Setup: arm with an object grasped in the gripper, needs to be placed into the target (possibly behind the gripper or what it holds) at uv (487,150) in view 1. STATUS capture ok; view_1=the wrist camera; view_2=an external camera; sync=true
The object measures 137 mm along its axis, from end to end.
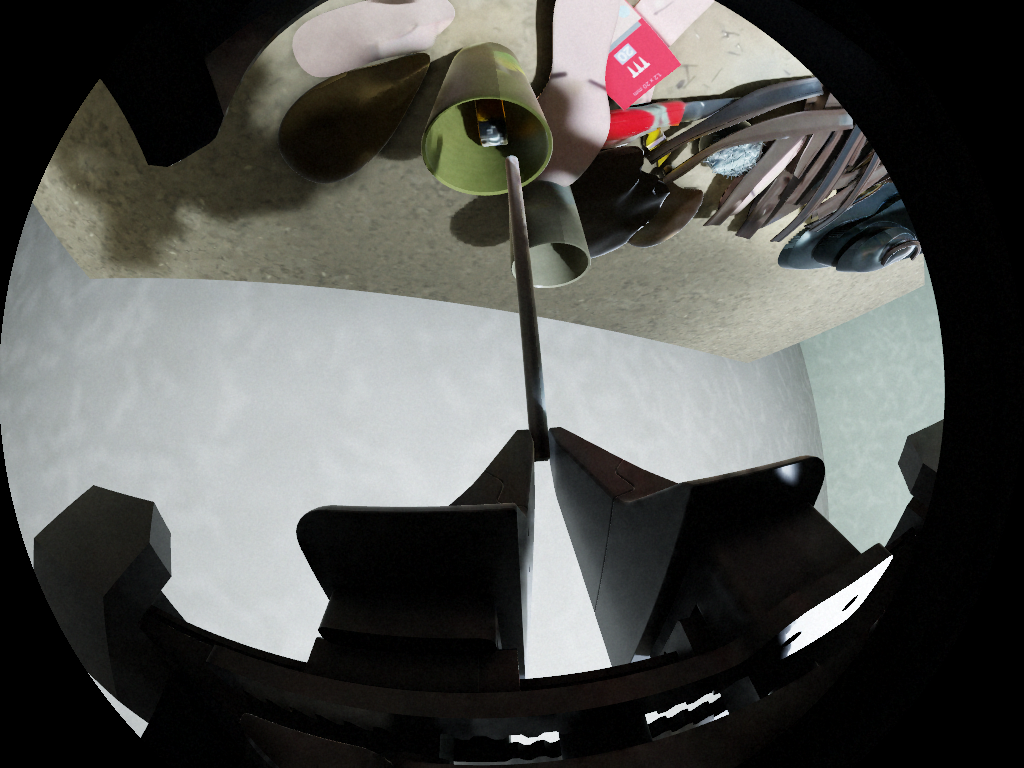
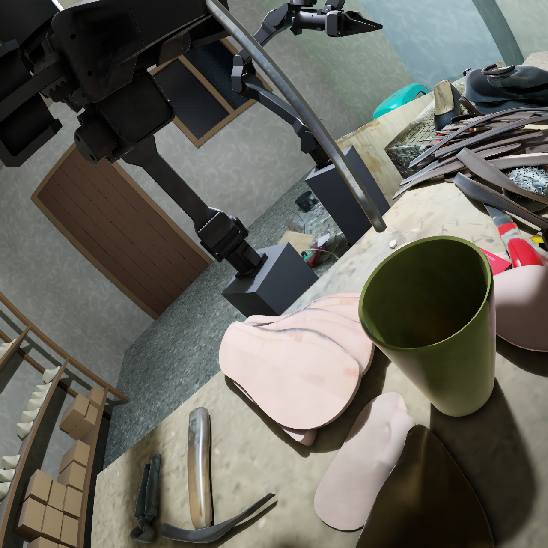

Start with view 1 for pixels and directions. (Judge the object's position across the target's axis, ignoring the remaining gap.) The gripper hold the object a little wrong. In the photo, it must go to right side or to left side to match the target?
Left side
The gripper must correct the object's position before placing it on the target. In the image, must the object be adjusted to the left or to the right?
To the left
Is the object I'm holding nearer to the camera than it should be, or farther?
It's nearer than it should be.
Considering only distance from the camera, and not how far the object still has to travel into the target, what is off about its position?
It is too close to the camera
